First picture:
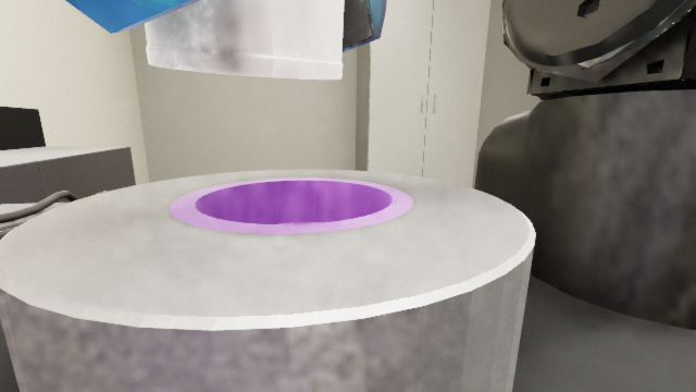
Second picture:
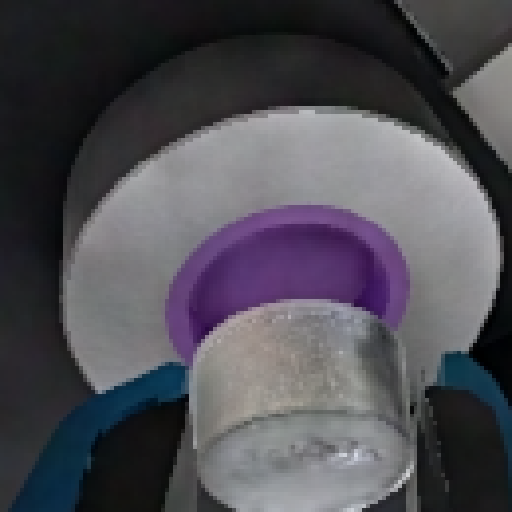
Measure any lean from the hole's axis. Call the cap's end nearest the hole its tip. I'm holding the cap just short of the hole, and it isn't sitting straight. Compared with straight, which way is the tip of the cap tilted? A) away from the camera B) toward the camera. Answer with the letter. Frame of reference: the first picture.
A
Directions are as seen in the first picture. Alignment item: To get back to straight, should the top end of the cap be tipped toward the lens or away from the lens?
The top end should be tipped 11° away from the lens.
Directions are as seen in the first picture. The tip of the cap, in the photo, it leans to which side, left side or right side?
left
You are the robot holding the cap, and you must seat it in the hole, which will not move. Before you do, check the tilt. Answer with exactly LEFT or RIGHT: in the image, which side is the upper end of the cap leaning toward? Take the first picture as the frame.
RIGHT
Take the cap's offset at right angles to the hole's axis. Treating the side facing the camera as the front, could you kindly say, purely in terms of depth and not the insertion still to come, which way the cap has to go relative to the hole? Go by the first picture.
Toward the front
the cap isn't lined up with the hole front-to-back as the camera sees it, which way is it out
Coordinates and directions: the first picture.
back, away from the camera
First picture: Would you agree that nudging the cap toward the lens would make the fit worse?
No
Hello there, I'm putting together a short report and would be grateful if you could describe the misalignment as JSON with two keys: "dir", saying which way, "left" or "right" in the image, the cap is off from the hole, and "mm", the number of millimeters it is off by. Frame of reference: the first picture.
{"dir": "left", "mm": 9}
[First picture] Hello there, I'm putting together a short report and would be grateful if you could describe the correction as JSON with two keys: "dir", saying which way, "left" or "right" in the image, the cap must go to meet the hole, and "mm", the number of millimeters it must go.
{"dir": "right", "mm": 9}
